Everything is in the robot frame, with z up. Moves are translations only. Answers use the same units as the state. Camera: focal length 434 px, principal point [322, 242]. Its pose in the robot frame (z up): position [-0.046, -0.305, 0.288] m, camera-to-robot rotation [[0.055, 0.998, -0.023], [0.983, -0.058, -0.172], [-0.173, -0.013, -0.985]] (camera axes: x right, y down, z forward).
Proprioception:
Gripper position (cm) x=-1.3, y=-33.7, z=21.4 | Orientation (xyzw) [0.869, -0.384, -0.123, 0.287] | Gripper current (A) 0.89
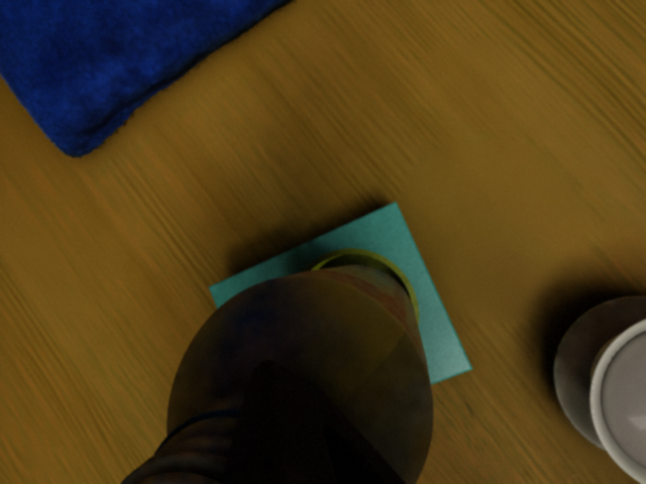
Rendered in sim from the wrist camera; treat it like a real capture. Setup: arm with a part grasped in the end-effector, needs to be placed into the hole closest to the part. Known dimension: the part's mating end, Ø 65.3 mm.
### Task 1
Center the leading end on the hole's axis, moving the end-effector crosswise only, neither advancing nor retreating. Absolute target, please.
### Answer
x=-1.7, y=-34.0, z=21.4
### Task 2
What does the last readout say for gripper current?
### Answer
0.89 A
